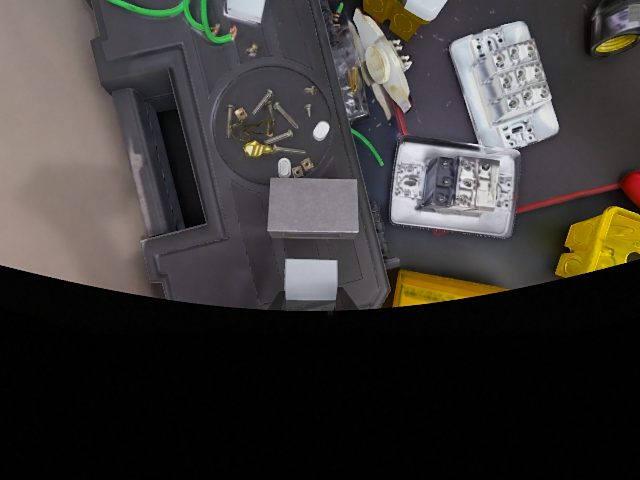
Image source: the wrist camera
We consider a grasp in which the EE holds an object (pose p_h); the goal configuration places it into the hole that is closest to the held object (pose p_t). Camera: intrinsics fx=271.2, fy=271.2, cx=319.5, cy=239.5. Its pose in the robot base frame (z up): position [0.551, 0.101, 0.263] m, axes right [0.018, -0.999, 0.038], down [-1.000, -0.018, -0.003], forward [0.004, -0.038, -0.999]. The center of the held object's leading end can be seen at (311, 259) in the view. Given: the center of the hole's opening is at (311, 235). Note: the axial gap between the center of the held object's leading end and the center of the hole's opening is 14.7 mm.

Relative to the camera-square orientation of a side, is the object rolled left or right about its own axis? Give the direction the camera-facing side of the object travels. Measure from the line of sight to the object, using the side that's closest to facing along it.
Right
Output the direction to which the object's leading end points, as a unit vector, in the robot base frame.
[0.97, 0.01, -0.26]
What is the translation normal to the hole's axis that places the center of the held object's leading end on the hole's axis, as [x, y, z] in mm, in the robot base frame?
[-1.2, 0.0, -4.3]
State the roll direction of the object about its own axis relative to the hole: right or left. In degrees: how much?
Right, 8°
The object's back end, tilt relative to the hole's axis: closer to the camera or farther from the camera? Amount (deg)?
0°
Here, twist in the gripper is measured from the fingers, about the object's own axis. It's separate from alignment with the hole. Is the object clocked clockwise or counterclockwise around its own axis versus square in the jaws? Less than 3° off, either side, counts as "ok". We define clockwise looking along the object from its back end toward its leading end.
Clockwise
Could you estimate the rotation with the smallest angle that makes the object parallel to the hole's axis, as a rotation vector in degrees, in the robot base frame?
[0, 0, -1]
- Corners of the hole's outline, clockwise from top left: (282, 233), (340, 234), (339, 237), (284, 236)
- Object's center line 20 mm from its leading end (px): (311, 298)
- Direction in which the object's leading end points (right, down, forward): [0.00, -0.96, 0.26]
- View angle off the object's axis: 79°
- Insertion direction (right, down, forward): [0.01, -0.97, 0.26]
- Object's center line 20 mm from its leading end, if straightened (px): (310, 298)
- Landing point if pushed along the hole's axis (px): (311, 233)
